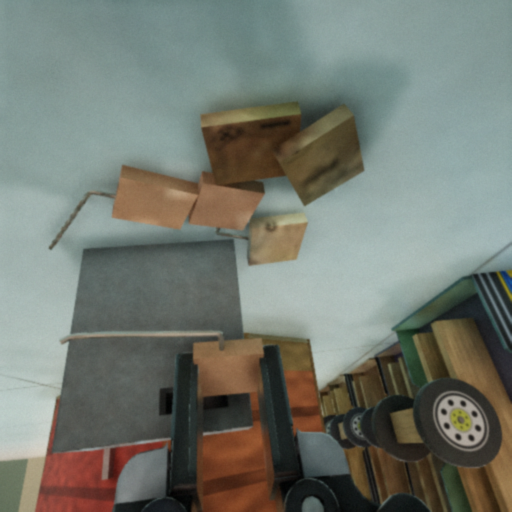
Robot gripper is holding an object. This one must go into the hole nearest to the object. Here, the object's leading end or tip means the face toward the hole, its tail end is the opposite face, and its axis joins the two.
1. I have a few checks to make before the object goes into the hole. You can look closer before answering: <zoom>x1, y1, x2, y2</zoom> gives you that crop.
<zoom>100, 250, 360, 510</zoom>
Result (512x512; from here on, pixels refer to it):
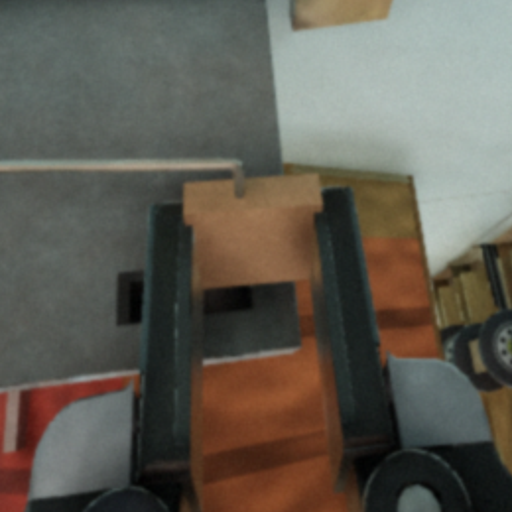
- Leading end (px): (255, 269)
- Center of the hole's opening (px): (184, 290)
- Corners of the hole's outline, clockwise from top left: (117, 273), (249, 257), (252, 308), (116, 326)
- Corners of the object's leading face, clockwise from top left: (196, 259), (311, 249), (315, 278), (195, 289)
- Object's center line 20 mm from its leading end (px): (253, 209)
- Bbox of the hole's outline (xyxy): [116, 257, 252, 326]
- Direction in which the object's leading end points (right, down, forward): [-0.04, 0.74, 0.67]
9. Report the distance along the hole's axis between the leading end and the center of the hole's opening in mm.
Hard to tell when looking along the axis: probably 0 to 13 mm. A side view would settle it.
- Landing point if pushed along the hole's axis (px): (255, 274)
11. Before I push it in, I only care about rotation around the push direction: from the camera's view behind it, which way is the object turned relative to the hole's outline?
Clockwise
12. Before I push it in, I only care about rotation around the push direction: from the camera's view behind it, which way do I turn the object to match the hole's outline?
Counterclockwise
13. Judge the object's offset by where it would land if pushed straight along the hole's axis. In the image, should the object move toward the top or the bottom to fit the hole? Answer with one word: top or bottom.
bottom
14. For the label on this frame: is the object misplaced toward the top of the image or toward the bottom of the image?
Top
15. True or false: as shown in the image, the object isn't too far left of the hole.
True
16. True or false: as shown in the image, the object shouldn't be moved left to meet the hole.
False
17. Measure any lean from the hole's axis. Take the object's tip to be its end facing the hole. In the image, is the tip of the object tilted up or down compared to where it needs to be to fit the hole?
down
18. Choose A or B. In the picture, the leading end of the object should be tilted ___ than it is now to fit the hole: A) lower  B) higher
B
